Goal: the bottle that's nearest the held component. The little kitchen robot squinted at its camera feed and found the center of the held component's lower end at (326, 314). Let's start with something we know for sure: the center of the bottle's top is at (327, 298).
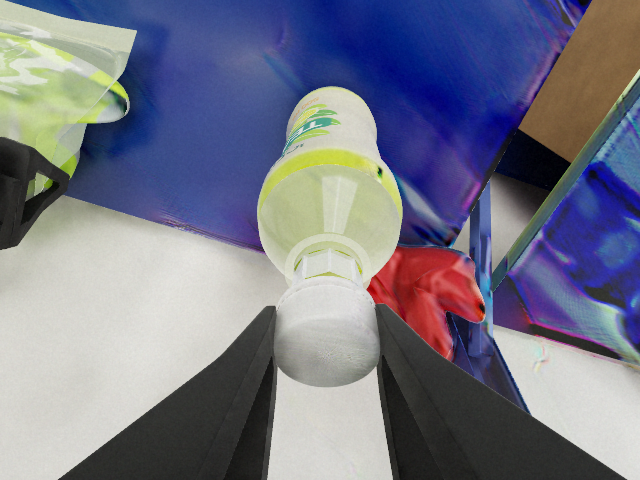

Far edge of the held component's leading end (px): (326, 348)
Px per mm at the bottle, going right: 3.0
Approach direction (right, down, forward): [0.02, -0.52, 0.86]
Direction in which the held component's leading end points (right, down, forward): [0.01, -0.56, 0.83]
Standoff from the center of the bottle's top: 10 mm
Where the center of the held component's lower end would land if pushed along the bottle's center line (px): (326, 294)
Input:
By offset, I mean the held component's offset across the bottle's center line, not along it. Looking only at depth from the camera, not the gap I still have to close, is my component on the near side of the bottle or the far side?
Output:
It's on the near side.
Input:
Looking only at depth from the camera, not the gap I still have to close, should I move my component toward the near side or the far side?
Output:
Toward the far side.
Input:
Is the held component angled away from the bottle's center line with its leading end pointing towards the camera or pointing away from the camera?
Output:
Towards
